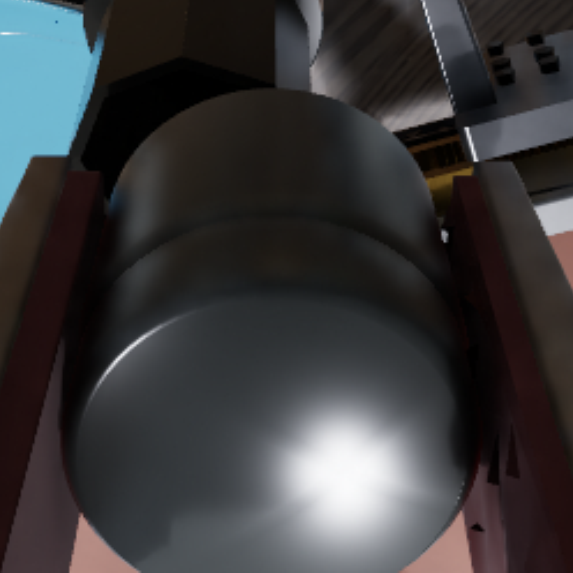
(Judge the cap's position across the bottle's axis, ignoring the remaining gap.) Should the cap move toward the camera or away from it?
away
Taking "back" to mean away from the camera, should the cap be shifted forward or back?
back
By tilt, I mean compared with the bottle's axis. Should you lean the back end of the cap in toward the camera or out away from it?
away
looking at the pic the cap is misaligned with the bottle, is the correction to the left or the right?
to the left
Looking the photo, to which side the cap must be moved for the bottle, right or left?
Left
